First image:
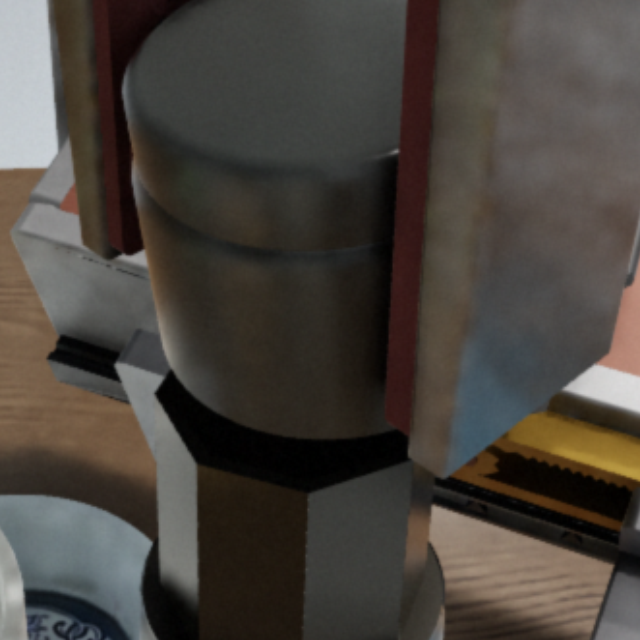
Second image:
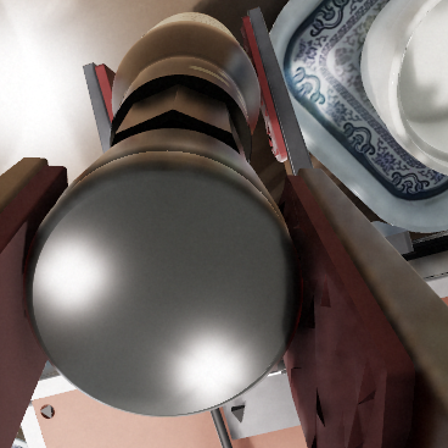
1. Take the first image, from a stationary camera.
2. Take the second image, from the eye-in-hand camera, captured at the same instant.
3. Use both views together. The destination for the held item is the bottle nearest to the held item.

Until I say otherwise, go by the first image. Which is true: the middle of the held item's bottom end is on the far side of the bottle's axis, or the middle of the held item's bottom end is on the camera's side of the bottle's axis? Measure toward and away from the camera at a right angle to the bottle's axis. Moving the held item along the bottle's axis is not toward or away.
Far side
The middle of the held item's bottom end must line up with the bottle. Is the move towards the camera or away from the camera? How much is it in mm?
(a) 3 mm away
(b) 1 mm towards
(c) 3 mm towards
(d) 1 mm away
c
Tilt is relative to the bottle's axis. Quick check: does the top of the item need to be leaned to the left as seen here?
No.
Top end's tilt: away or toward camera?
toward
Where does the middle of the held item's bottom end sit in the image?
[336, 308]
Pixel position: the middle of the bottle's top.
[299, 390]
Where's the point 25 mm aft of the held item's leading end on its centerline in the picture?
[315, 73]
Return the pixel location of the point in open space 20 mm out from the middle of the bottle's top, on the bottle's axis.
[305, 203]
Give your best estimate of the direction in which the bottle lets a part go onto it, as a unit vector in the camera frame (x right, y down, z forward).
[-0.04, 0.84, 0.54]
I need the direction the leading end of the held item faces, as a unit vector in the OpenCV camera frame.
[0.06, 0.79, 0.61]
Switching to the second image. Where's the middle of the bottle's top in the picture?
[175, 188]
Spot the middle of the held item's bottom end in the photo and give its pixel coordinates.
[172, 229]
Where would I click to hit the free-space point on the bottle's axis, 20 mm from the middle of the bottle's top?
[168, 241]
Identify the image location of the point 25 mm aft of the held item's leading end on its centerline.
[163, 296]
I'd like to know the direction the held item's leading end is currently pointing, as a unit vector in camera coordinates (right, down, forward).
[-0.01, -0.29, 0.96]
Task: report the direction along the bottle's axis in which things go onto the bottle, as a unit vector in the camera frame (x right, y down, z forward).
[0.01, -0.42, 0.91]
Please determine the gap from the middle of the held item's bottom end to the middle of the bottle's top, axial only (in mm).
7 mm
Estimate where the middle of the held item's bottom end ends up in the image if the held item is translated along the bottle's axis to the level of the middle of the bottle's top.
[174, 212]
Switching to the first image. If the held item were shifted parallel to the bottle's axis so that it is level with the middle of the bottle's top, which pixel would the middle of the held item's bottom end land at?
[333, 369]
